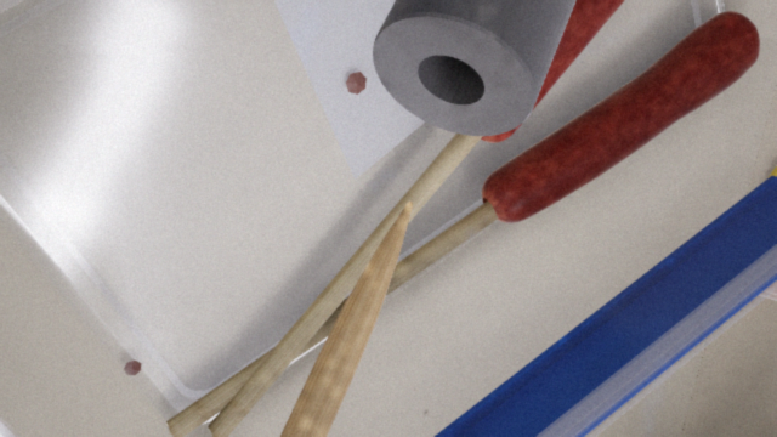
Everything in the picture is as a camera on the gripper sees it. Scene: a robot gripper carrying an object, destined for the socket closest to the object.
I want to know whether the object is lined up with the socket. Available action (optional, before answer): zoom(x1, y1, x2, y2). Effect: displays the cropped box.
zoom(190, 0, 620, 430)
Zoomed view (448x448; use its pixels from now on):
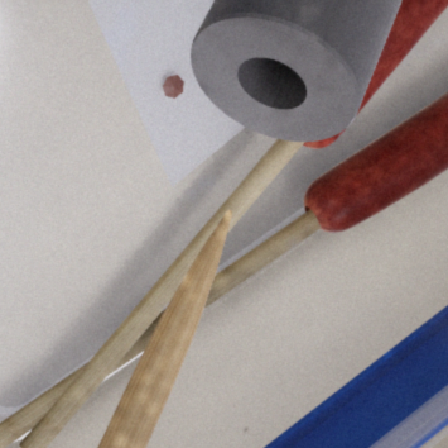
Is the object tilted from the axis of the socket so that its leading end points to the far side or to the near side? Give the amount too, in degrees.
Far side, 0.1°
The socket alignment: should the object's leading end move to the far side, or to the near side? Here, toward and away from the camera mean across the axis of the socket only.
Near side
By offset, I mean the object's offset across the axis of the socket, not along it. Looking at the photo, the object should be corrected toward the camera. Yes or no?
Yes
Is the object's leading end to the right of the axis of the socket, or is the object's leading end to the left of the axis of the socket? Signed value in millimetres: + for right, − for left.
2.1
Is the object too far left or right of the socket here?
right
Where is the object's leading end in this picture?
[231, 207]
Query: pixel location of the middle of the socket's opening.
[271, 84]
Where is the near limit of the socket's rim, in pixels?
[281, 62]
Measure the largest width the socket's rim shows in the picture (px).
73 px
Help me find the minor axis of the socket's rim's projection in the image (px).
45 px
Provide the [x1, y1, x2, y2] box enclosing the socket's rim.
[237, 57, 306, 109]
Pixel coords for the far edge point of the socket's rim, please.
[262, 104]
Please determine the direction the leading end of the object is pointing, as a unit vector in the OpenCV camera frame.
[0.38, -0.80, 0.46]
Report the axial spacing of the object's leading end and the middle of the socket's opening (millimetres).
17.6 mm
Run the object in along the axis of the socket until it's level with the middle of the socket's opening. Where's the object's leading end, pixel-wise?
[277, 108]
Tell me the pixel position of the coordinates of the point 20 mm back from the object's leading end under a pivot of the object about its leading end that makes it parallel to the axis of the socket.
[172, 338]
